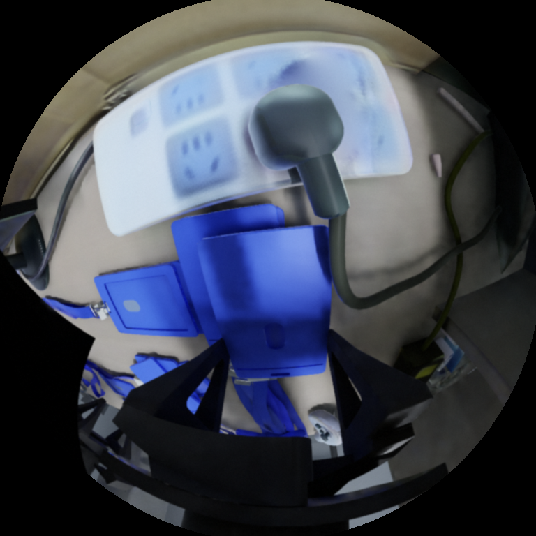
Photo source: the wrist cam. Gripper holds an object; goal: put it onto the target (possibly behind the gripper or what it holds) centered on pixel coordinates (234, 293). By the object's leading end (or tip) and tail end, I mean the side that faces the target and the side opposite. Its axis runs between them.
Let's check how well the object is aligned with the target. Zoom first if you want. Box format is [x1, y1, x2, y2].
[120, 150, 410, 440]
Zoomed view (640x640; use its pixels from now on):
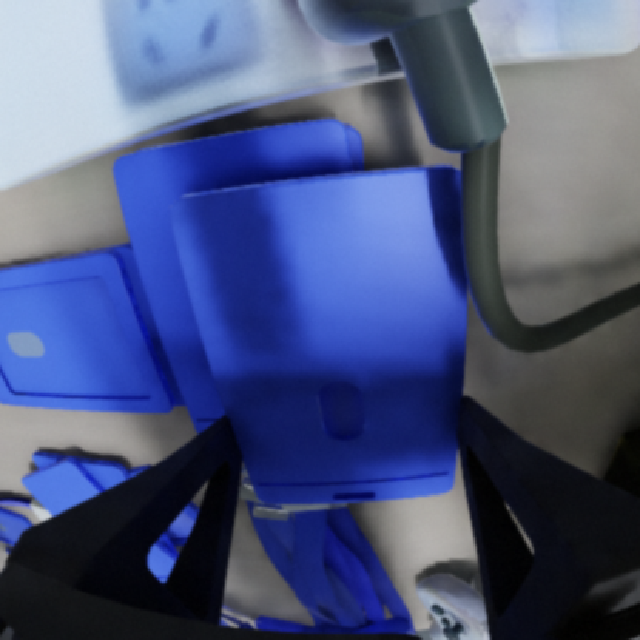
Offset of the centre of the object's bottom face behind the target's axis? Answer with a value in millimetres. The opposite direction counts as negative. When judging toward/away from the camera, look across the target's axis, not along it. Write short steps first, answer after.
Leading end at (338, 376), target at (253, 317)
Gap along the axis ≈ 16.9 mm
Pushed straight on, it lands at (338, 342)
Its miss has a component of 9.6 px away from the viewer
Scale that way ≈ 2.74 px/mm
Offset = 9.6 / 2.74 = 3.5 mm
Answer: 3.5
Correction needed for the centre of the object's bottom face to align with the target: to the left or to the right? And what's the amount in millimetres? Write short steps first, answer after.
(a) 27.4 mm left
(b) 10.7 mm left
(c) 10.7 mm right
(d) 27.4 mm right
Leading end at (338, 376), target at (253, 317)
Gap along the axis ≈ 16.9 mm
Pushed straight on, it lands at (338, 342)
Its miss has a component of 88.9 px to the right
Scale that way ≈ 3.25 px/mm
Offset = 88.9 / 3.25 = 27.4 mm
Answer: a
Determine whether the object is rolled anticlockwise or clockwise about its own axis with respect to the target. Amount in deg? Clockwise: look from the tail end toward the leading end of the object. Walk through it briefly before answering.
Across its leading end, its midline runs from (220, 381) to (461, 363)
Matched to the target, that would run from (220, 382) to (461, 363)
So it's rolled about 0°
Answer: 0 degrees
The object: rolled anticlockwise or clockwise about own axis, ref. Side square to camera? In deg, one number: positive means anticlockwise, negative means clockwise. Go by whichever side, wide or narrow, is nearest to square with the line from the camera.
8
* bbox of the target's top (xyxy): [107, 115, 378, 443]
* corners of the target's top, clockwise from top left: (107, 158), (347, 115), (378, 436), (200, 443)
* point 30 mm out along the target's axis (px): (231, 377)
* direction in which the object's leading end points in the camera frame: [0.05, -0.37, 0.93]
